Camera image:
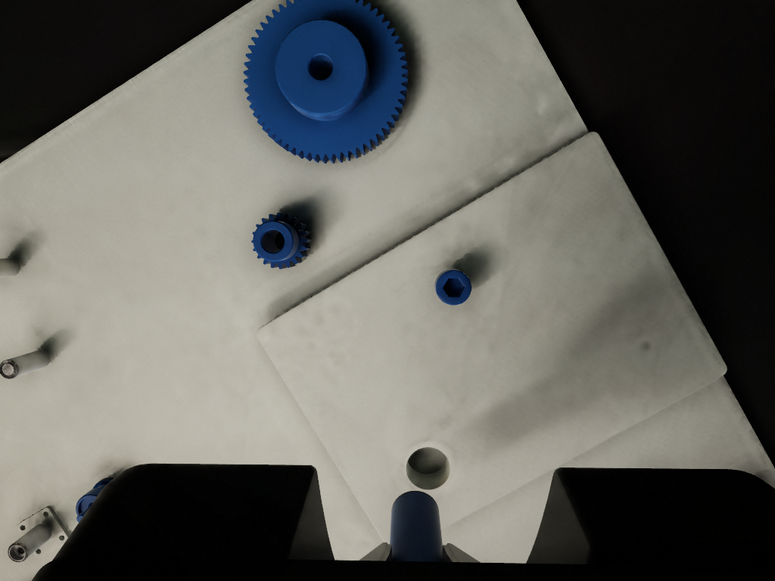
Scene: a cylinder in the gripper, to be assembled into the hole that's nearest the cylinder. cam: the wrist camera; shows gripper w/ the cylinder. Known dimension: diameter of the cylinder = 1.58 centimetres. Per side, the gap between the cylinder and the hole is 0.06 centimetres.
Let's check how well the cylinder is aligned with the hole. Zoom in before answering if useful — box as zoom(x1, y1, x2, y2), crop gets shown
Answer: zoom(340, 391, 530, 581)
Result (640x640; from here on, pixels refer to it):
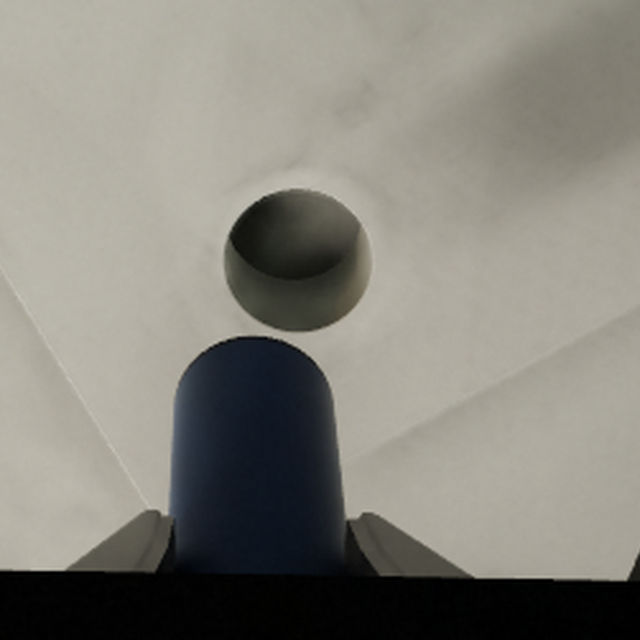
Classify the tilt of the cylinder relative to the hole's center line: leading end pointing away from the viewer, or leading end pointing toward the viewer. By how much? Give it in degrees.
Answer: Toward, 4°
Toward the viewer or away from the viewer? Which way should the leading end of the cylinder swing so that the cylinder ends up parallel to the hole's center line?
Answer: Away
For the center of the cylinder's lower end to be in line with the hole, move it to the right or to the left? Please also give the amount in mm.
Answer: Right, 5.9 mm
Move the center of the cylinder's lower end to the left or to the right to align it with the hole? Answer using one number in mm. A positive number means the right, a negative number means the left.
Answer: 5.9
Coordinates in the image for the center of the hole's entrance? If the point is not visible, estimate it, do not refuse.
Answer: (298, 261)
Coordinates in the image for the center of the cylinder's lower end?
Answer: (253, 406)
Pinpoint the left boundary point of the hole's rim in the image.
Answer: (224, 265)
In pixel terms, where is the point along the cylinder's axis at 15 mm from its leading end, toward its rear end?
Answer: (256, 501)
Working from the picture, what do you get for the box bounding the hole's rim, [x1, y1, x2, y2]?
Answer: [224, 190, 371, 330]
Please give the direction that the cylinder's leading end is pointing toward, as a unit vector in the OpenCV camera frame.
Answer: [0.04, -0.16, 0.99]
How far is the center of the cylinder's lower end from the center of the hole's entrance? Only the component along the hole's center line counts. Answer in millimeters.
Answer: 33.6 mm
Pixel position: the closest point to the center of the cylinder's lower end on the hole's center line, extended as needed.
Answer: (313, 405)
